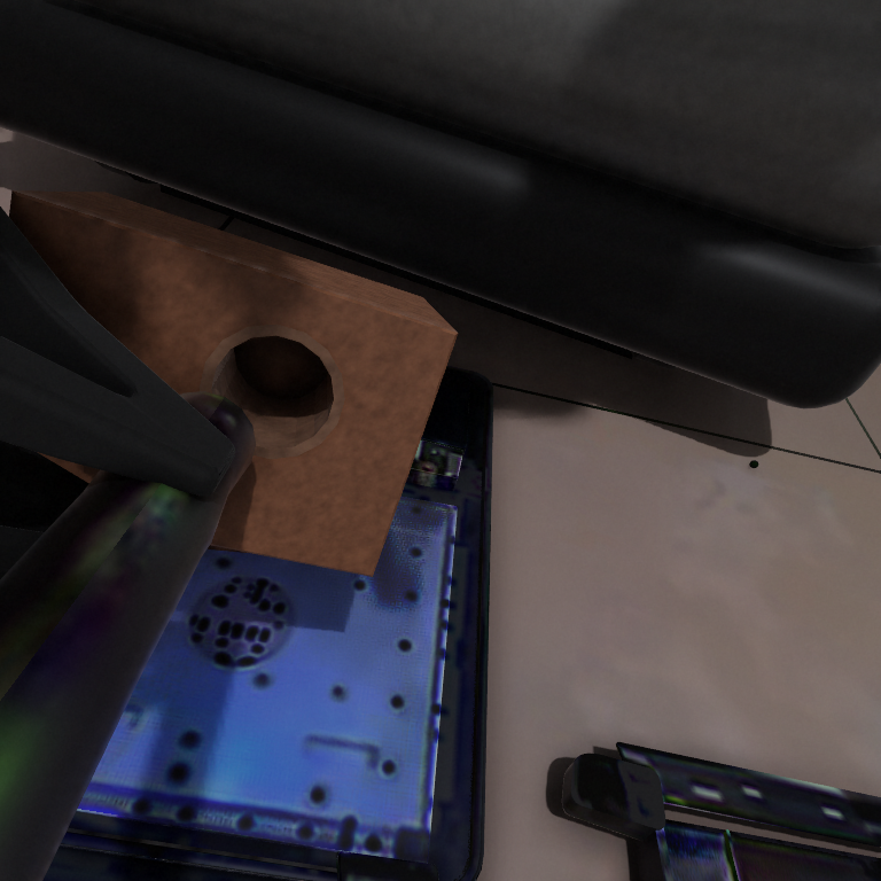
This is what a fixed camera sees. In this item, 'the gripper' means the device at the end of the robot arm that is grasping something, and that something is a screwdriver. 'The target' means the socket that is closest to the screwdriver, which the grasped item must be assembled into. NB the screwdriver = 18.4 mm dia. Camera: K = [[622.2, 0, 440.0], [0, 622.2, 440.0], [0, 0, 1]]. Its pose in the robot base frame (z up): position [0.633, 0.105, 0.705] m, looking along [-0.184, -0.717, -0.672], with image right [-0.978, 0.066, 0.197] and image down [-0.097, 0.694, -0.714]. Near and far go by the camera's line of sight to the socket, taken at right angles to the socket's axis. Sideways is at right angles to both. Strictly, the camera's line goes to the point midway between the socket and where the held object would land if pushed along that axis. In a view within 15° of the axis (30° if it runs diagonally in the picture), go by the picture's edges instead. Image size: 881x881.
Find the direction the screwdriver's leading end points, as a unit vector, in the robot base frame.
[-0.01, -0.90, -0.43]

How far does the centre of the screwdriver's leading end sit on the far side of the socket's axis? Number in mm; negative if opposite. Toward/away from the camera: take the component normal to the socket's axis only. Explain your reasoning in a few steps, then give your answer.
Leading end at [205, 438], socket at [273, 394]
Gap along the axis ≈ 8.2 mm
Pushed straight in, it lands at [212, 423]
Its miss has a component of 48.0 px away from the camera
Scale that way ≈ 4.76 px/mm
Offset = 48.0 / 4.76 = 10.1 mm
Answer: 10.1

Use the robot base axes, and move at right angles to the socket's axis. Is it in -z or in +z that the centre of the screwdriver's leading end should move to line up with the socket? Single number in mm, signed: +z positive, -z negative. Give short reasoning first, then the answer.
Move right ≈ 8.9 mm, along [-0.96, 0.08, -0.27]
Move away from the camera ≈ -10.1 mm, along [0.27, 0.39, -0.88]
z: 8.9 × -0.27 + -10.1 × -0.88 = 6.5 mm
Answer: 6.5

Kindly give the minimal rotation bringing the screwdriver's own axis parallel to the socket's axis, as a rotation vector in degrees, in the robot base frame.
[-3, -1, 2]

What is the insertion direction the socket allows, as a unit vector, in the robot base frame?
[0.04, -0.92, -0.39]

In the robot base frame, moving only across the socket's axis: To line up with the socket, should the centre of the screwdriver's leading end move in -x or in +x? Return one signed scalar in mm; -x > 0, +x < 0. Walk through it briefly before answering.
Move right ≈ 8.9 mm, along [-0.96, 0.08, -0.27]
Move away from the camera ≈ -10.1 mm, along [0.27, 0.39, -0.88]
x: 8.9 × -0.96 + -10.1 × 0.27 = -11.3 mm
Answer: 11.3

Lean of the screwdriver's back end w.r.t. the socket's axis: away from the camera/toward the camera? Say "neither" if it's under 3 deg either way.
neither

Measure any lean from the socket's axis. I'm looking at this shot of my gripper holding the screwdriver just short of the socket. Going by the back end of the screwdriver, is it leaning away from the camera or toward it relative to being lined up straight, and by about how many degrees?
Toward the camera, 2°

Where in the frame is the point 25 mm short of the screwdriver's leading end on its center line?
[168, 490]

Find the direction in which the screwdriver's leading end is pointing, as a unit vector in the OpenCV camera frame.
[-0.14, -0.31, 0.94]
